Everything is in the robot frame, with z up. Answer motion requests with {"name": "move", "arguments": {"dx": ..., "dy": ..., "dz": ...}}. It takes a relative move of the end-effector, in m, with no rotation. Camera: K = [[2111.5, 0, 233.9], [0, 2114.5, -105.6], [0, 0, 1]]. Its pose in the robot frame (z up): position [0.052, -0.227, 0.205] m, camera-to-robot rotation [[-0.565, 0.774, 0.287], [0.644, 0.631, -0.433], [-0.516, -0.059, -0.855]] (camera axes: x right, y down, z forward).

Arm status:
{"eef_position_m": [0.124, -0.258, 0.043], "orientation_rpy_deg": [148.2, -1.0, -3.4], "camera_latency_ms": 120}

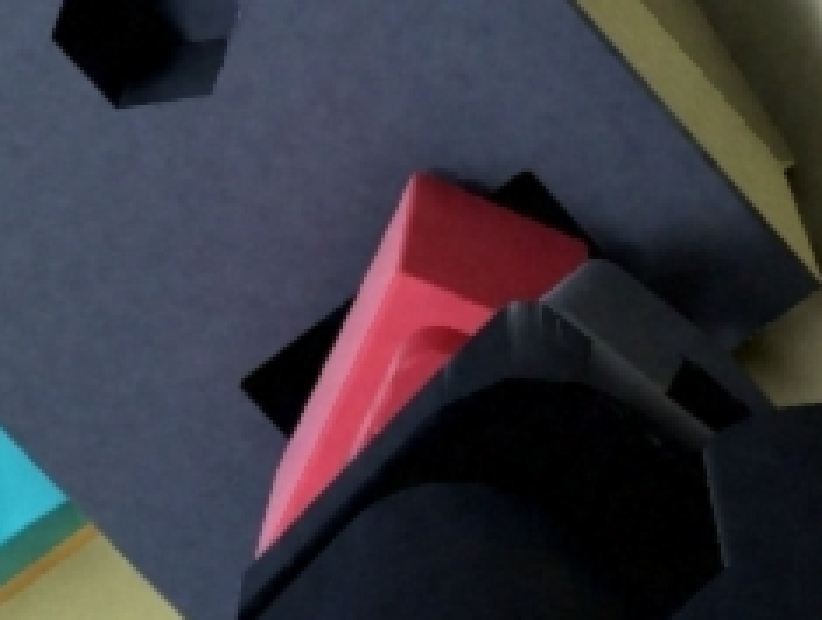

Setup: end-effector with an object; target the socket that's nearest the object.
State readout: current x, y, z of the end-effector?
[0.124, -0.258, 0.043]

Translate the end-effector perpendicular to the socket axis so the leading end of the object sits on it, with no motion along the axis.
{"name": "move", "arguments": {"dx": -0.001, "dy": 0.001, "dz": 0.000}}
